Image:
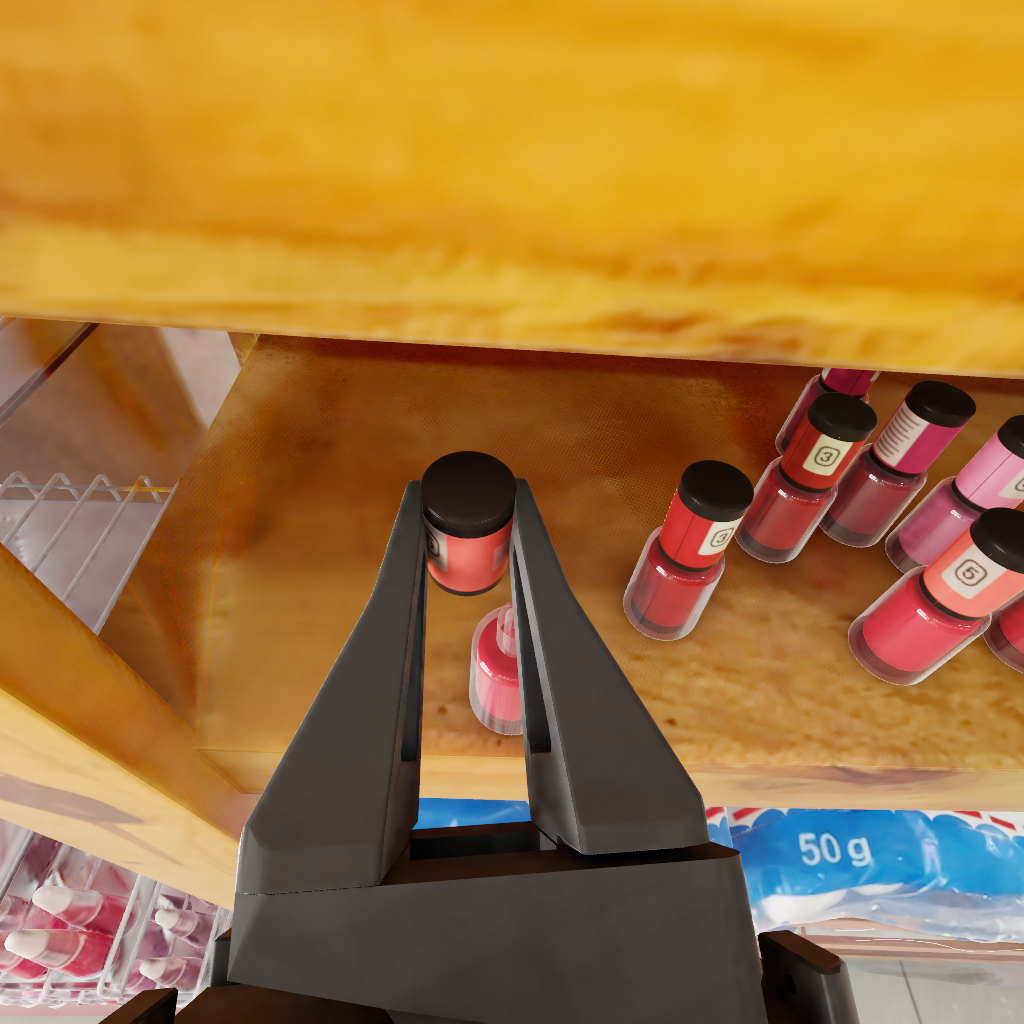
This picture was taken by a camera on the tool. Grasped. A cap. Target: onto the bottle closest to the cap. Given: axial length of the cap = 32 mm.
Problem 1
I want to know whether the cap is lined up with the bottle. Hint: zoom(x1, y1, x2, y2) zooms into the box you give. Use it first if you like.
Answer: zoom(350, 410, 620, 680)
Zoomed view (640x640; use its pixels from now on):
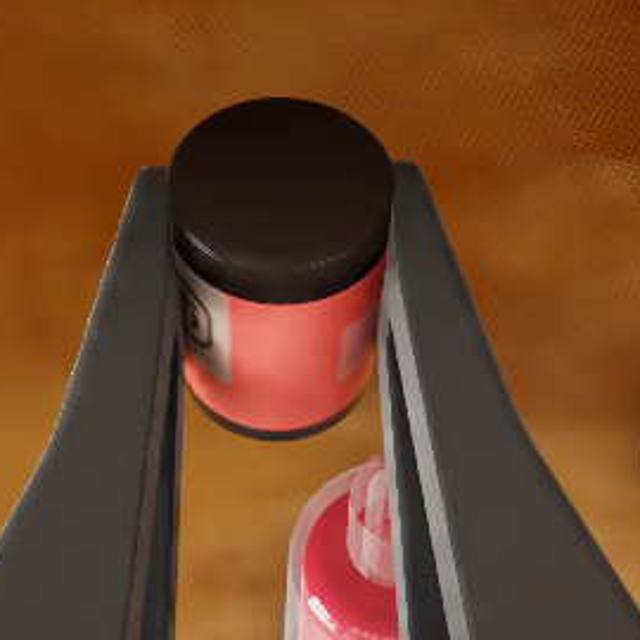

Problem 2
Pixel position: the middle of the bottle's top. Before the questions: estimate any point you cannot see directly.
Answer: (403, 495)

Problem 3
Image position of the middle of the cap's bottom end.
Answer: (277, 357)

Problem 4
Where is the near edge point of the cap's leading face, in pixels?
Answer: (269, 441)

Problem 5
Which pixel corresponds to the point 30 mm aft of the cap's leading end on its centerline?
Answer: (281, 188)

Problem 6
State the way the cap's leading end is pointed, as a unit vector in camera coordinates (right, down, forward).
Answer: [-0.08, 0.61, 0.79]

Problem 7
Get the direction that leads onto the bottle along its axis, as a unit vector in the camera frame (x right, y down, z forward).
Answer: [-0.05, 0.65, 0.75]

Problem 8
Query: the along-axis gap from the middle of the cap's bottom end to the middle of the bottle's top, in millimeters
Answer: 18.6 mm

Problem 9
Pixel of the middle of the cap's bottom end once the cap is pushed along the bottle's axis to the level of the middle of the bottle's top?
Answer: (278, 445)

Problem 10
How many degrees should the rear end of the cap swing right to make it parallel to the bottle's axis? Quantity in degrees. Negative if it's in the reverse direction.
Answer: -1

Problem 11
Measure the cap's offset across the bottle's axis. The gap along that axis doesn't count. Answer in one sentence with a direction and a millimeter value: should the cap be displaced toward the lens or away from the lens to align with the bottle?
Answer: It should be displaced 6.1 mm toward the lens.

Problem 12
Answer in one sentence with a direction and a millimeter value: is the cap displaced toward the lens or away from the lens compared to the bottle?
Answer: It is displaced 6.1 mm away from the lens.

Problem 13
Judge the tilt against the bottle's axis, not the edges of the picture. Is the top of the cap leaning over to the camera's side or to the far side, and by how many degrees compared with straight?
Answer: To the camera's side, 3 degrees.

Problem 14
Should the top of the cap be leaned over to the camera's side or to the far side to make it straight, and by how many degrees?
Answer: To the far side, 3 degrees.
